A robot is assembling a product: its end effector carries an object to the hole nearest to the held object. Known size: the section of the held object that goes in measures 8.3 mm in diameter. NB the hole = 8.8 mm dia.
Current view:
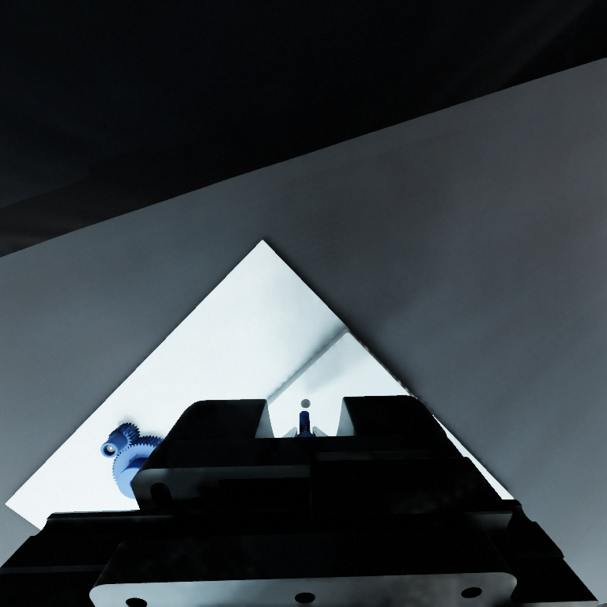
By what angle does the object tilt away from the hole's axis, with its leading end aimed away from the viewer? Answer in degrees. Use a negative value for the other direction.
-9.5

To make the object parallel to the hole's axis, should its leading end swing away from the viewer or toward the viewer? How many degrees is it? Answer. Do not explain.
away, 9.5°

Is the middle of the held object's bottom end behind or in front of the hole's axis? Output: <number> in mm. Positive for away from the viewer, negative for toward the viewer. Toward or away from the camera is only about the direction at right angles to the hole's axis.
-3.6
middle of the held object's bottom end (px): [304, 414]
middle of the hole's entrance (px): [305, 403]
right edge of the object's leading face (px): [309, 414]
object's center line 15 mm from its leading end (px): [304, 430]
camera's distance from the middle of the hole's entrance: 19.9 cm
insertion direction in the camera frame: [-0.02, -0.12, 0.99]
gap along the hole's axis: 18.8 mm
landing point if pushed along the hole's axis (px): [303, 400]
